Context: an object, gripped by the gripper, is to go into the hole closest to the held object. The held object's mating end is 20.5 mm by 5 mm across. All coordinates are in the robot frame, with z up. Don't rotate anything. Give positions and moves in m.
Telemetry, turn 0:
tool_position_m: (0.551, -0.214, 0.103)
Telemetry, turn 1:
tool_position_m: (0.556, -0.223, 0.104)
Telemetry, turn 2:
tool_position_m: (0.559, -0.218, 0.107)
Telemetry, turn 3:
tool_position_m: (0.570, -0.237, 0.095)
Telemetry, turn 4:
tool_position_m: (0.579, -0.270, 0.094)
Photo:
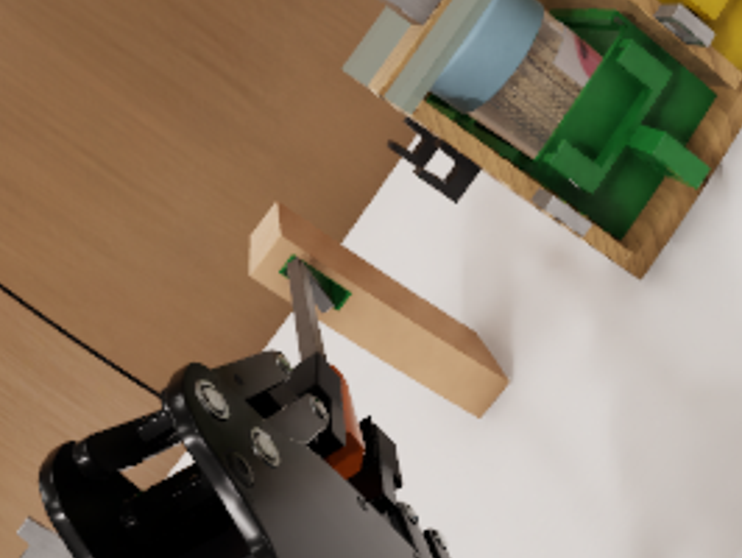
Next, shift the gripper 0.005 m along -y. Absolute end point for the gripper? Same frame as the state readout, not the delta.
(0.579, -0.275, 0.094)
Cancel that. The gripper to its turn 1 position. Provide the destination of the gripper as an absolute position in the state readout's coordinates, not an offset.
(0.556, -0.223, 0.104)
